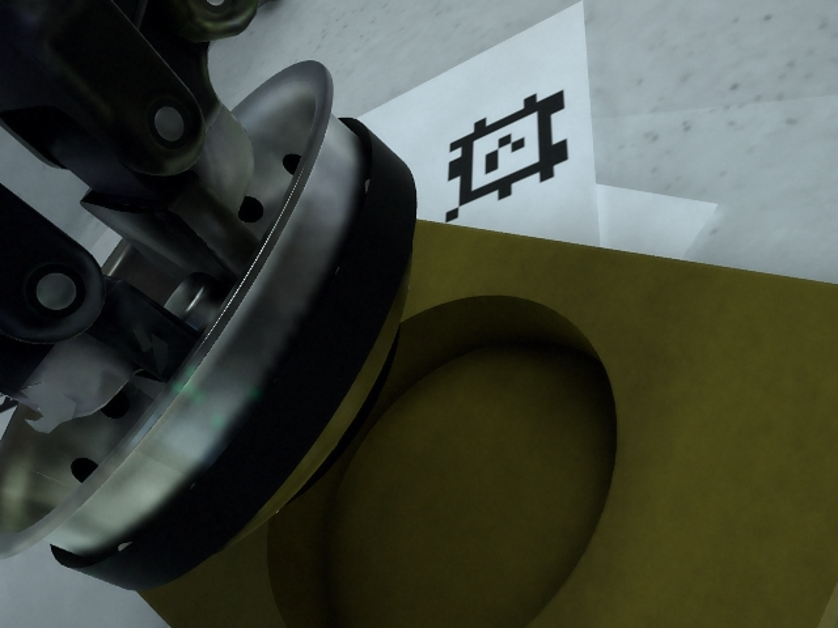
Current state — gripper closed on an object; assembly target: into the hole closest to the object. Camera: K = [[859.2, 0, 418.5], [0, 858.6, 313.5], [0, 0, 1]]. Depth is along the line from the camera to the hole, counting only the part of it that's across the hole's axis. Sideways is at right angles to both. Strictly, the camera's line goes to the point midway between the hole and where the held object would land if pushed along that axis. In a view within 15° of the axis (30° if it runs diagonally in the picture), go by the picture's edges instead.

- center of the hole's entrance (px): (423, 467)

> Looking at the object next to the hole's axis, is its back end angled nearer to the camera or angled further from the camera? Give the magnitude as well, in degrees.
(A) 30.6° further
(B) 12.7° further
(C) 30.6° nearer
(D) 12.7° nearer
B

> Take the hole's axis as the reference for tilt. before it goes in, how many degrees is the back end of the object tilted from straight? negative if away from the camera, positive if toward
-12.7°
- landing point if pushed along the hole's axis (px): (443, 491)

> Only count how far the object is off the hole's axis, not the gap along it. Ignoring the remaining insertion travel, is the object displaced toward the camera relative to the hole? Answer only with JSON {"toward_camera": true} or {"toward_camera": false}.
{"toward_camera": true}

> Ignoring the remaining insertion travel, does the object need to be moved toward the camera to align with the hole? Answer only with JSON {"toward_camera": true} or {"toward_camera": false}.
{"toward_camera": false}
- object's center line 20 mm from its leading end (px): (208, 327)

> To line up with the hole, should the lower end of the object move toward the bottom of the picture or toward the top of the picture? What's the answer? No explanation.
up
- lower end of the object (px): (311, 392)
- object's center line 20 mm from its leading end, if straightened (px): (223, 326)
